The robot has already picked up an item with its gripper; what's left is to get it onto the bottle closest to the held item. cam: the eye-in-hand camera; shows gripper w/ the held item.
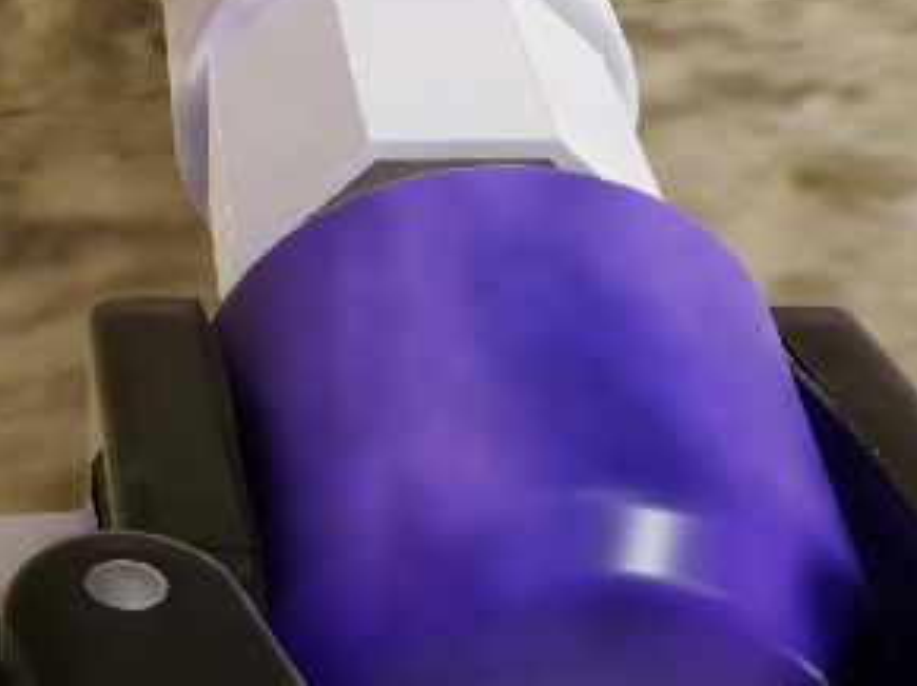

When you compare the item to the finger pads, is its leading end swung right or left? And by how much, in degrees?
0 degrees

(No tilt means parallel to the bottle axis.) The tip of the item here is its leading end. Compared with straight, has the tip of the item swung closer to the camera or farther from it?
closer

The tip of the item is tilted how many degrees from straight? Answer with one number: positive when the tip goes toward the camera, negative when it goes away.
+10°

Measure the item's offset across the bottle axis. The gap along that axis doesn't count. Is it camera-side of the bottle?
Yes.

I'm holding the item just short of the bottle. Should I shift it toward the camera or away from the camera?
I should shift it away from the camera.
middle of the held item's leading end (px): (475, 369)
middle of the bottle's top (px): (457, 329)
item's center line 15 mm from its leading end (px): (520, 557)
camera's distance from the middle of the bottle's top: 17.6 cm
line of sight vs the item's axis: 46 degrees
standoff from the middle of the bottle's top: 7.1 mm
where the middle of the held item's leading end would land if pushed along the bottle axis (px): (459, 306)
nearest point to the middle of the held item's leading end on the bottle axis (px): (474, 393)
